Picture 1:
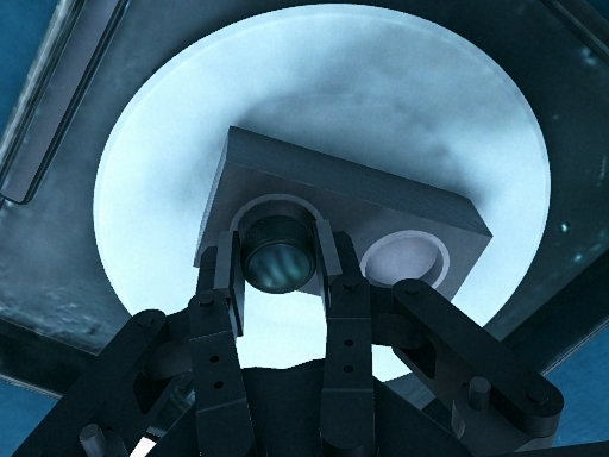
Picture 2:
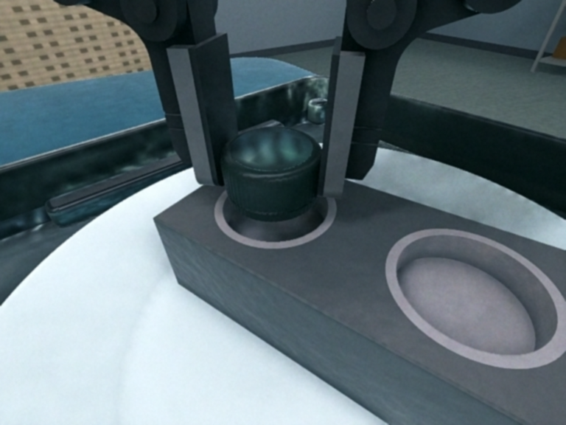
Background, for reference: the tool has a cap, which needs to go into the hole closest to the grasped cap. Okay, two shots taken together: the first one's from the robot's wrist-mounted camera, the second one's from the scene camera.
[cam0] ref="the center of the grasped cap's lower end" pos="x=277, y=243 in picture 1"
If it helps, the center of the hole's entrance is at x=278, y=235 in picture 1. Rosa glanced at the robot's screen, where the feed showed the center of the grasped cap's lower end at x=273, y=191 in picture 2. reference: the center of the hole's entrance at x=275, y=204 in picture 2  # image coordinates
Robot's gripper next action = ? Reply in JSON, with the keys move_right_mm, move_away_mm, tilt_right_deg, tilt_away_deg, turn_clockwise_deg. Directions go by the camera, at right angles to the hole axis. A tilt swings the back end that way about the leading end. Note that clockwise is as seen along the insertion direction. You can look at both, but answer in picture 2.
{"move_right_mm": 0.4, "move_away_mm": -0.1, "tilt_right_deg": 0, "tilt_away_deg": 3, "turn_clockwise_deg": 0}
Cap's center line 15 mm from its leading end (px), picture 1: x=279, y=267
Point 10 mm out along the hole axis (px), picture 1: x=278, y=249
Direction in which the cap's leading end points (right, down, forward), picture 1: [-0.09, -0.59, 0.80]
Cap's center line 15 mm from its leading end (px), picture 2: x=271, y=149
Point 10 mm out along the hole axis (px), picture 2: x=274, y=178
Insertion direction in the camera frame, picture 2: [0.02, 0.77, 0.64]
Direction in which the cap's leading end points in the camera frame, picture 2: [0.01, 0.74, 0.68]
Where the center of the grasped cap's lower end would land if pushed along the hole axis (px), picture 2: x=274, y=204
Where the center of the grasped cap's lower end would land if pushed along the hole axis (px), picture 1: x=277, y=235

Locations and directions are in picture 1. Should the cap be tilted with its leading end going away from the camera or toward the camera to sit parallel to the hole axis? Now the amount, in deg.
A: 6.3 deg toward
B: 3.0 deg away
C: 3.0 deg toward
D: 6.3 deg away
B

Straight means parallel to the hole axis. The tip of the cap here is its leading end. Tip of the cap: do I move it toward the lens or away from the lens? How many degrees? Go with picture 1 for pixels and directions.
Away from the lens, 3.0°
